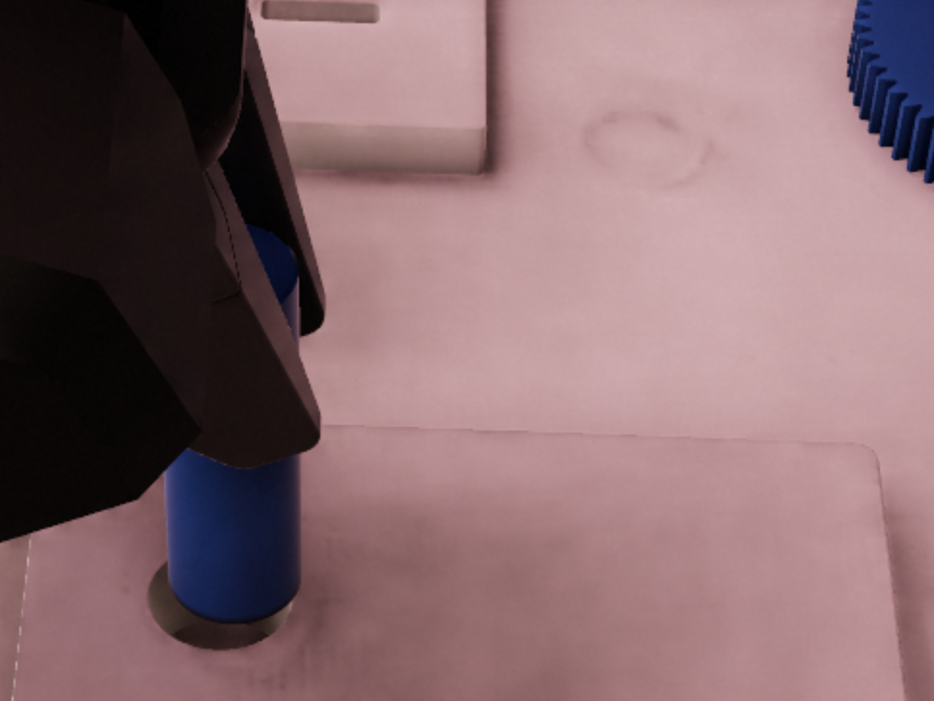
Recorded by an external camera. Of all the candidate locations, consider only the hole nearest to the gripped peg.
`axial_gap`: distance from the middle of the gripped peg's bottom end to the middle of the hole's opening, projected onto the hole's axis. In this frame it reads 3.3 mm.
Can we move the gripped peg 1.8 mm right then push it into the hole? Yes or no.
No. That move goes the wrong way. Shift the gripped peg 1.8 mm left. Then guide it straight in.
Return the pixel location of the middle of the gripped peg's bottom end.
[235, 577]
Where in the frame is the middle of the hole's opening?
[220, 596]
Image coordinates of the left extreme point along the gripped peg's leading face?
[168, 578]
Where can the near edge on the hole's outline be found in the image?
[219, 649]
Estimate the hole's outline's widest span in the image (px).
143 px
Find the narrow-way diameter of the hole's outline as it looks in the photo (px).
104 px
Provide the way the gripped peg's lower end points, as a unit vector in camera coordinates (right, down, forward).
[0.01, 0.68, 0.73]
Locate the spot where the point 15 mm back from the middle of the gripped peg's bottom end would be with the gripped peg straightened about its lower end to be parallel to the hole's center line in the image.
[236, 489]
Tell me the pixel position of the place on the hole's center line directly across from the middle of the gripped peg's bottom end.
[220, 577]
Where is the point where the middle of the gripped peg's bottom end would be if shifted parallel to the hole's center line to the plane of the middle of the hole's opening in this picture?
[235, 596]
